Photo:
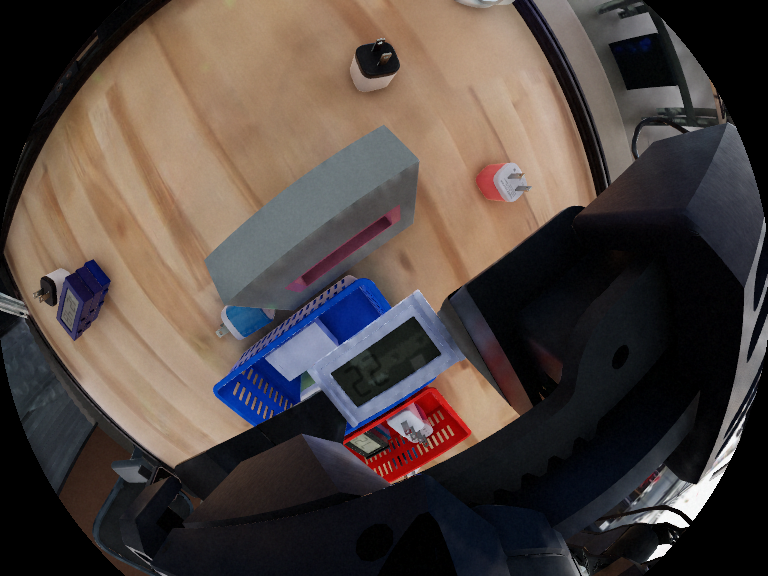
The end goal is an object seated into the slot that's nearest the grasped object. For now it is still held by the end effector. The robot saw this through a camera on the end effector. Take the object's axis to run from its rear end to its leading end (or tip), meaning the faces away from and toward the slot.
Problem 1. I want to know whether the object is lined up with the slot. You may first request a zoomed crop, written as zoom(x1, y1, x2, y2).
zoom(60, 110, 460, 510)
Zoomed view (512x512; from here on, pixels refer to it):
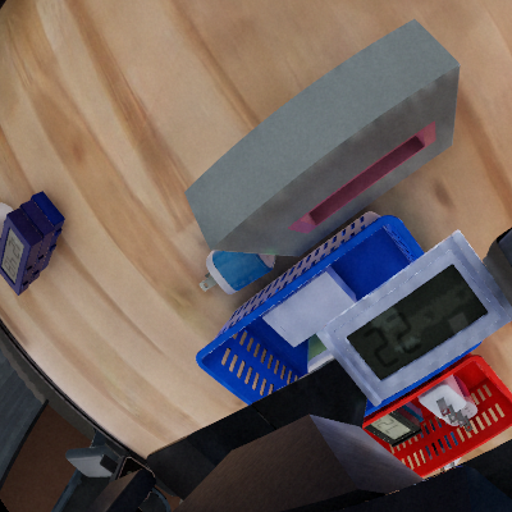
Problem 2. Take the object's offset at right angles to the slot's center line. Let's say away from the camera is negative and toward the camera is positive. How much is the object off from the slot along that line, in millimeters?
+29.5 mm
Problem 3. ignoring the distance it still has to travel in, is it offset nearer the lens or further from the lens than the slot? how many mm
nearer the lens, 29.5 mm
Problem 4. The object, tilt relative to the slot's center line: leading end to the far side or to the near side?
Near side
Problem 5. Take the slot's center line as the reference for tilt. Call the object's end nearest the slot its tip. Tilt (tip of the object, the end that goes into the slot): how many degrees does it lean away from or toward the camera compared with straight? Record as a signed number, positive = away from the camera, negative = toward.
-5°
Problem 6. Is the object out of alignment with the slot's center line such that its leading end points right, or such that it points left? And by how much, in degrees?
Left, 1 degree
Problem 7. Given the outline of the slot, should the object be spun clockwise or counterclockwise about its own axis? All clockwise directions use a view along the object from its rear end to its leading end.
Clockwise
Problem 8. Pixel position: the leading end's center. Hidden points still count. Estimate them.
(386,282)
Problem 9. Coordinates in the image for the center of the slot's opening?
(365,180)
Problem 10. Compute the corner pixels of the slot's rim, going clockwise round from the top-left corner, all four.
(299,220), (423,130), (425,146), (316,225)
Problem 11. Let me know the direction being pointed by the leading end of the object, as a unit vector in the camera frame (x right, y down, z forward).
[-0.59, -0.81, 0.03]
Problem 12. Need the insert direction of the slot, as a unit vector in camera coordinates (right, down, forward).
[-0.58, -0.80, 0.13]
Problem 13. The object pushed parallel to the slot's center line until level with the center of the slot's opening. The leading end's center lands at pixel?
(318,181)
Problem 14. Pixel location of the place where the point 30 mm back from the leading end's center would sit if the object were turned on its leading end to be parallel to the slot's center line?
(439,354)
